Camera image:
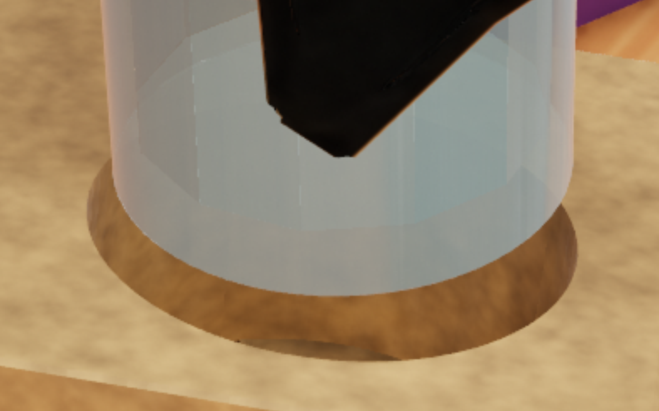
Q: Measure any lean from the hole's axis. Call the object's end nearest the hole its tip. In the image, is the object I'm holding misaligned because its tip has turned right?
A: Yes

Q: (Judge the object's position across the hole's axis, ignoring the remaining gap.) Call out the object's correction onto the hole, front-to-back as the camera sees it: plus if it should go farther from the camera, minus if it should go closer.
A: -8.5 mm

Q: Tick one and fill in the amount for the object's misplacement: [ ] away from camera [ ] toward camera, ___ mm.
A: Away from camera, 8.5 mm

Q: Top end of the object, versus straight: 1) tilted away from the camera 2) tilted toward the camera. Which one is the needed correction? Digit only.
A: 1
